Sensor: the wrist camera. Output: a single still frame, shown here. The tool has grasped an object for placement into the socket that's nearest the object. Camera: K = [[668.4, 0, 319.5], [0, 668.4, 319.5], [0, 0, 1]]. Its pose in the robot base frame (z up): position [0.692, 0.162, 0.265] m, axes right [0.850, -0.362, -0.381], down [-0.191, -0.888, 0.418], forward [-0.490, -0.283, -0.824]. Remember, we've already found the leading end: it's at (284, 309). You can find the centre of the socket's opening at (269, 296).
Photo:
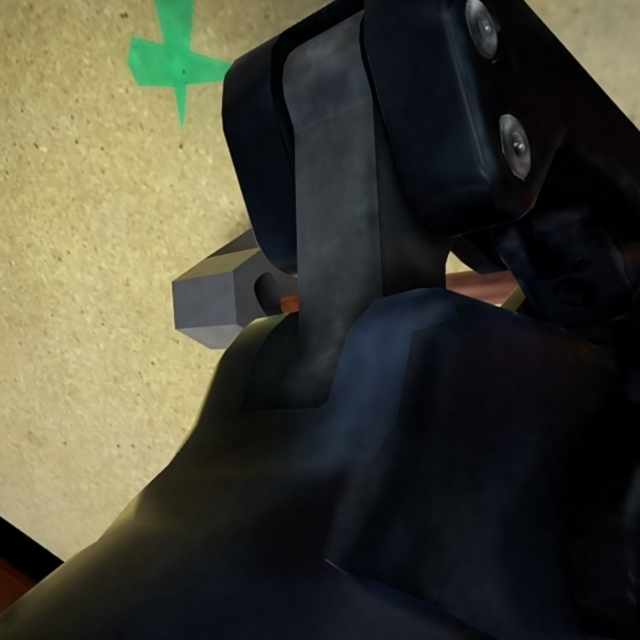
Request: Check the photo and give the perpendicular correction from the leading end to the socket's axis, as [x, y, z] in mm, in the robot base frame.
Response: [-0.6, 6.7, 1.9]
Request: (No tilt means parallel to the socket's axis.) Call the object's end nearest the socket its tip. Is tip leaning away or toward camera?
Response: away
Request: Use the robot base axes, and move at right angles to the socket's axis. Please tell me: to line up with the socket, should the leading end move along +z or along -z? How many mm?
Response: +z, 2 mm
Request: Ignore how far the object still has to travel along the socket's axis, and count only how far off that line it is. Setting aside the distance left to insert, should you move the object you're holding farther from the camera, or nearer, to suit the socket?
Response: Nearer
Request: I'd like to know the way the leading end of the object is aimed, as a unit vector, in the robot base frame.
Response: [-0.92, -0.04, -0.39]
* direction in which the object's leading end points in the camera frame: [-0.62, 0.05, 0.78]
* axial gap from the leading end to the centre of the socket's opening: 3 mm
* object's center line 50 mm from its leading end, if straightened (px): (386, 299)
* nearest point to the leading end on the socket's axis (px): (274, 296)
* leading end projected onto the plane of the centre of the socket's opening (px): (280, 310)
